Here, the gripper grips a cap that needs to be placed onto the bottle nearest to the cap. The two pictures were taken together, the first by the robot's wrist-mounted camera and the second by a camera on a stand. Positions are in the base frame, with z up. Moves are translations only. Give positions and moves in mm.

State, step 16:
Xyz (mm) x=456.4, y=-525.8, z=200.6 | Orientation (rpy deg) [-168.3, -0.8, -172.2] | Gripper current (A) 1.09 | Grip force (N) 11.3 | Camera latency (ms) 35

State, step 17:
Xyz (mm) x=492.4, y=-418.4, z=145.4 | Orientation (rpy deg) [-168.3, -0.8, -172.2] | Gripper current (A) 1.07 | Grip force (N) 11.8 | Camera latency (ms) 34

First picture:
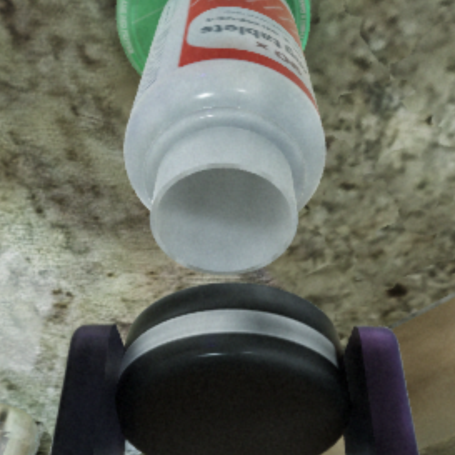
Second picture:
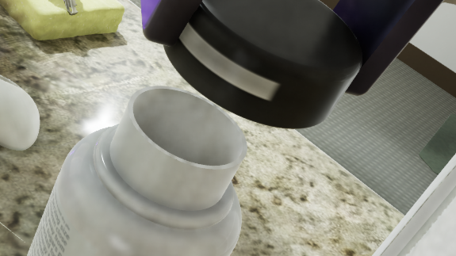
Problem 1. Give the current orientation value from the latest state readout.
[-168.3, -0.8, -172.2]
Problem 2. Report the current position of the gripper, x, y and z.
x=492.4, y=-418.4, z=145.4
